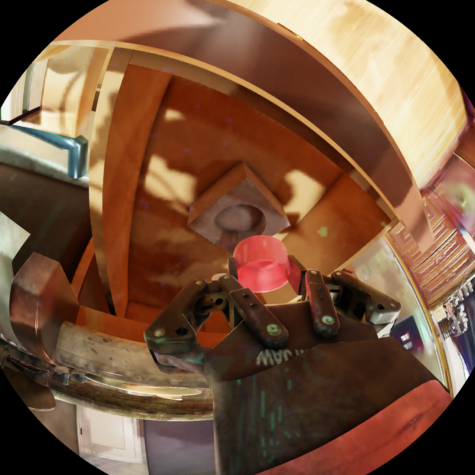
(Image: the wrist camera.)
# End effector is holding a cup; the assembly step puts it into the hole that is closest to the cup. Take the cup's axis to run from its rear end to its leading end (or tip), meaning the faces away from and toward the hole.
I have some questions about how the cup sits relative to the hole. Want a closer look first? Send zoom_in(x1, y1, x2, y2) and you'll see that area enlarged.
zoom_in(170, 190, 300, 320)
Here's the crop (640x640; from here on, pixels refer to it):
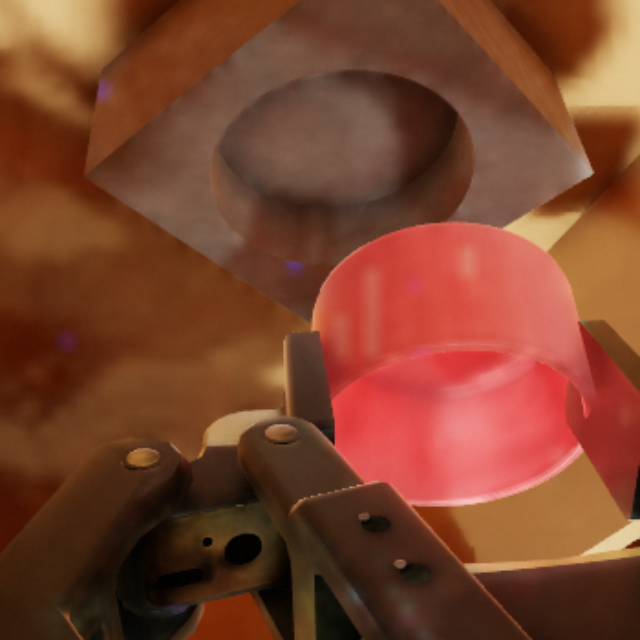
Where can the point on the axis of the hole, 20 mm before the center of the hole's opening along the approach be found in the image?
(352, 248)
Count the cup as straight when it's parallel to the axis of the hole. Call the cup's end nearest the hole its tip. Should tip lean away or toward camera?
toward
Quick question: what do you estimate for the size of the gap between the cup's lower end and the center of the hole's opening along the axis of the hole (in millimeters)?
25 mm
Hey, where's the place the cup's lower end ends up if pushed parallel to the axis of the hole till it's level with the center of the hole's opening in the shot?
(424, 221)
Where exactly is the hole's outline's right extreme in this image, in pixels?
(474, 154)
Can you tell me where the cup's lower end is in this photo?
(442, 308)
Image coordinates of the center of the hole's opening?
(343, 177)
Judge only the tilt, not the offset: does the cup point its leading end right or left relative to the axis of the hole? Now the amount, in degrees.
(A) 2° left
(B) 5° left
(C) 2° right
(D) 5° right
D
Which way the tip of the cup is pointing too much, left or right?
It points too much to the right.
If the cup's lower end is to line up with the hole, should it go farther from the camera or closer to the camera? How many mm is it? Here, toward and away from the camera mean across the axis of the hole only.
Closer, 18 mm
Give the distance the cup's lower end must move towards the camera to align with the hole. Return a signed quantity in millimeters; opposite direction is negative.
18
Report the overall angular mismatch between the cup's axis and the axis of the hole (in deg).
6°
